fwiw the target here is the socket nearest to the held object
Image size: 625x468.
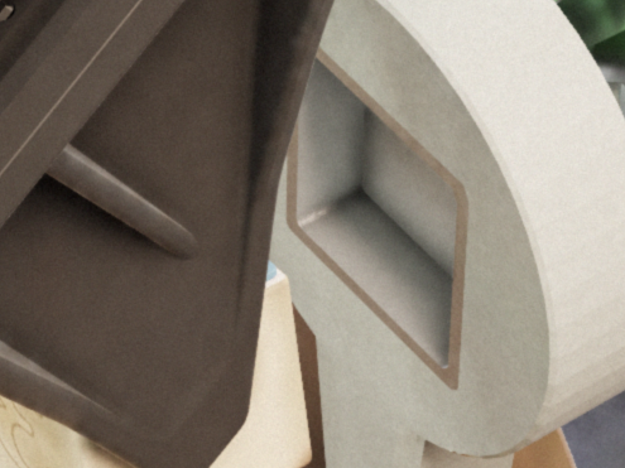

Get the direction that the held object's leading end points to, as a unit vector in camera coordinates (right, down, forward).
[0.79, -0.44, 0.43]

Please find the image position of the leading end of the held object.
(230, 307)

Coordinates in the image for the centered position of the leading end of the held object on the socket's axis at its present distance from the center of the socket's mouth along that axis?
(227, 287)

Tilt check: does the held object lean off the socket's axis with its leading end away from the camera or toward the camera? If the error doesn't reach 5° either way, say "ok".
ok

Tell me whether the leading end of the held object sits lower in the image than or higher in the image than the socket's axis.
lower

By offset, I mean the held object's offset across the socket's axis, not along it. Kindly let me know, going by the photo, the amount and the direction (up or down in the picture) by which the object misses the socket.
Down, 2 mm

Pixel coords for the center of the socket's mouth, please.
(374, 208)

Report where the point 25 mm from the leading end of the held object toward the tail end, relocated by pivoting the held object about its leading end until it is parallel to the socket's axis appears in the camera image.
(57, 400)

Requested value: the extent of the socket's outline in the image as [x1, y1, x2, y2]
[296, 43, 458, 372]

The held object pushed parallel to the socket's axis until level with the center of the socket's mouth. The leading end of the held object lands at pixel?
(377, 229)

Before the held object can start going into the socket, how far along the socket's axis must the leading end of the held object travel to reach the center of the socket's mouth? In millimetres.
22 mm

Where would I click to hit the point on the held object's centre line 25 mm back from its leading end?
(57, 401)

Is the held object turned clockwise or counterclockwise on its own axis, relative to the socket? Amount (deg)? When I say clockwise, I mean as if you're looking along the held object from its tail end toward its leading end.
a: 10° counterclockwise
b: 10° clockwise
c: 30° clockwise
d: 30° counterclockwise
a

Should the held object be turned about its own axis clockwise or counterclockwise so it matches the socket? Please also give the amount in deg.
clockwise, 10°

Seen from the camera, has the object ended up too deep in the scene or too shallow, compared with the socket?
Too deep

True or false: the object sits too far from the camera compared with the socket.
True

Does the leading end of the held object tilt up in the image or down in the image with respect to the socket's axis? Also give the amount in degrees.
0°

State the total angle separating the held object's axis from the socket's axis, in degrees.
1°
